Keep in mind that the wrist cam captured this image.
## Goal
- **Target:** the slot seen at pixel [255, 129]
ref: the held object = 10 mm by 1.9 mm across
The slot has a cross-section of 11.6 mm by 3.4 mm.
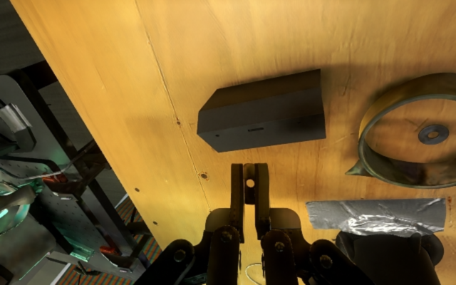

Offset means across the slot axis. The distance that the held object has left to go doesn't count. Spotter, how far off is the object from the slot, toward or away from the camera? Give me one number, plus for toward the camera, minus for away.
+12.9 mm

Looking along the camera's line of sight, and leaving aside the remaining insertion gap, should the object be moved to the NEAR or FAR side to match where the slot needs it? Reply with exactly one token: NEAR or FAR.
FAR

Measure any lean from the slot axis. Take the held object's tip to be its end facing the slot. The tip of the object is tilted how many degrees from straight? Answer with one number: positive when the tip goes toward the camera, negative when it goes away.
-6°

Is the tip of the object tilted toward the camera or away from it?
away

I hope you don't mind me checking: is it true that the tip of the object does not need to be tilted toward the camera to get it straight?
No

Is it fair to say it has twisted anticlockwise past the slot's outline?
No

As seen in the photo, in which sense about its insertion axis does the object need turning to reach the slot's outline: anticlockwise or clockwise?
anticlockwise

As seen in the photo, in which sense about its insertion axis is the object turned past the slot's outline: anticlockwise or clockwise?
clockwise

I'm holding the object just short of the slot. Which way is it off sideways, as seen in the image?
Left.

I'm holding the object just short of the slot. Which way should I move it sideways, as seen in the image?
Right.
